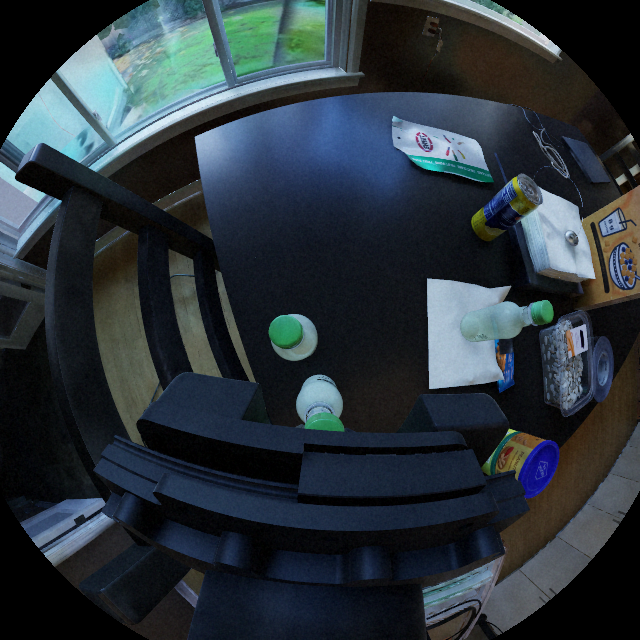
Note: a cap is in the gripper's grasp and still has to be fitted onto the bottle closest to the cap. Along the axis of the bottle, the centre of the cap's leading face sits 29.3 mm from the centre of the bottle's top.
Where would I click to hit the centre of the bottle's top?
(320, 423)

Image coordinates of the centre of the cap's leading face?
(323, 431)

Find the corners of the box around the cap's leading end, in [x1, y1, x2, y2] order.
[303, 412, 344, 449]

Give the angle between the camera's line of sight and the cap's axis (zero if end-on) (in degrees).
15.4°

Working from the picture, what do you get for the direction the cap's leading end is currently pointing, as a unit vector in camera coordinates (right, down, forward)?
[0.01, 0.18, 0.98]

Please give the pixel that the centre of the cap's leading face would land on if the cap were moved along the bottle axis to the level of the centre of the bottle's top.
(322, 419)

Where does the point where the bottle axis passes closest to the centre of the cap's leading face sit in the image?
(320, 436)

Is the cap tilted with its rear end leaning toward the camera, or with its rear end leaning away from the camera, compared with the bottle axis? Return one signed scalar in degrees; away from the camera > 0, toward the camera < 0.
-2.8

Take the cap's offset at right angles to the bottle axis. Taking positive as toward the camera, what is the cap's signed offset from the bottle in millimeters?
+3 mm

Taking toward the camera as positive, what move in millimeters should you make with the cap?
-3 mm

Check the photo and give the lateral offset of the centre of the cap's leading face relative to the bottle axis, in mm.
4 mm
